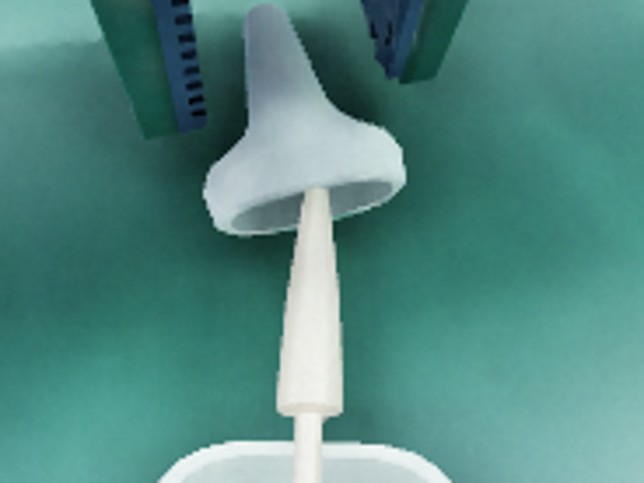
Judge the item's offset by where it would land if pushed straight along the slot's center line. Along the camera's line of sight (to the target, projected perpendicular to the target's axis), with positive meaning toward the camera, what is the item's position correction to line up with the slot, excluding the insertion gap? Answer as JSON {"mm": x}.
{"mm": -6.8}
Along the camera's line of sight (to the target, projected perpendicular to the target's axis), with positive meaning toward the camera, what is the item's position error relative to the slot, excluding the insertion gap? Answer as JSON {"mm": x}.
{"mm": 6.8}
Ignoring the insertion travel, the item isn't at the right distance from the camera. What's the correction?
Move it farther from the camera.
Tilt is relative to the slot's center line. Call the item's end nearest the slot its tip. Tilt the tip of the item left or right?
Left
